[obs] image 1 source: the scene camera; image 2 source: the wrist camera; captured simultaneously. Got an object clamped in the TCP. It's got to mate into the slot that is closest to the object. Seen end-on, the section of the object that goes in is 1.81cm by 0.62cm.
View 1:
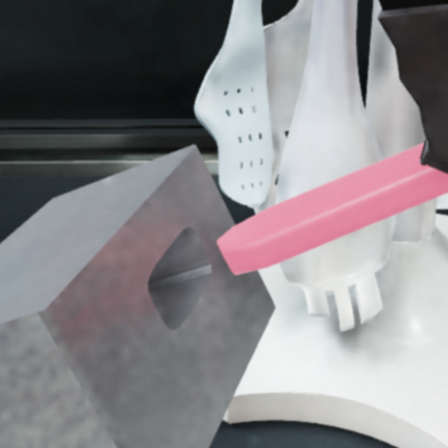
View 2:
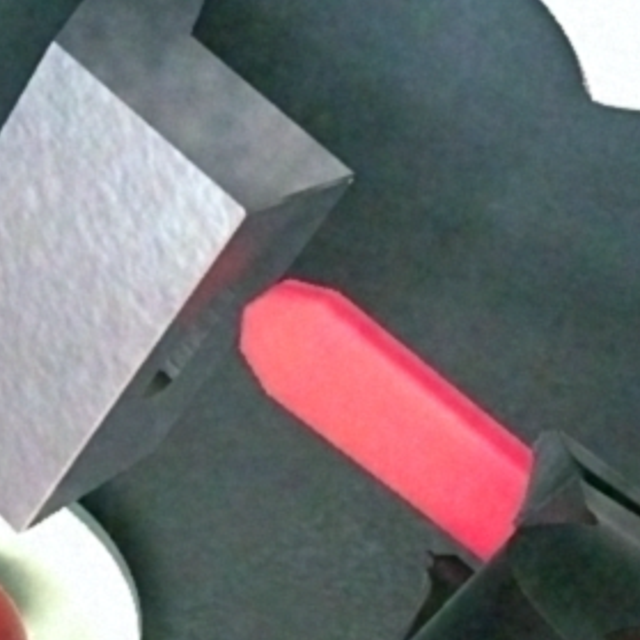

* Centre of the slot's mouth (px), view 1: (182, 276)
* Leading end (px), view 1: (225, 252)
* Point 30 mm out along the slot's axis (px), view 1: (342, 227)
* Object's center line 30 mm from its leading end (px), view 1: (378, 194)
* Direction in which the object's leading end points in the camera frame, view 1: [-0.86, 0.34, 0.39]
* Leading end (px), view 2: (256, 301)
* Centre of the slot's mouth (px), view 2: (191, 341)
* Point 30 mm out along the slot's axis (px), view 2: (343, 483)
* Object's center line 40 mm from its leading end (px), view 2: (474, 490)
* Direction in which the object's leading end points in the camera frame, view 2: [-0.73, -0.62, 0.30]
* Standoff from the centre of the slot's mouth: 3.9 mm
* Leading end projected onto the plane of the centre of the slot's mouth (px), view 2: (237, 283)
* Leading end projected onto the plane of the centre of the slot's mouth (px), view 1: (207, 258)

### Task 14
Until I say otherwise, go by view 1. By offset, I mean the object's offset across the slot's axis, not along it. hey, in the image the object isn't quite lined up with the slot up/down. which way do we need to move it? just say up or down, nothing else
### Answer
down

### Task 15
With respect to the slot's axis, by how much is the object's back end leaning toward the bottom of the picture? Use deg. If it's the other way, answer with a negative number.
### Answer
-3

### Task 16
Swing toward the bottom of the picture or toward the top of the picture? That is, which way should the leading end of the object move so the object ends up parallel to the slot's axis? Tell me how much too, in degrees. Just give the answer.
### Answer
Up, 3 deg

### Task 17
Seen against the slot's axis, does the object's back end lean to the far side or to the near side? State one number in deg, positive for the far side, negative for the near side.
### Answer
2

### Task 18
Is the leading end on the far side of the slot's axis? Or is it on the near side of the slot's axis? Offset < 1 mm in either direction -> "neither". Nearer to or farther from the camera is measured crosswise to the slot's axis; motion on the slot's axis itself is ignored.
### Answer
Far side
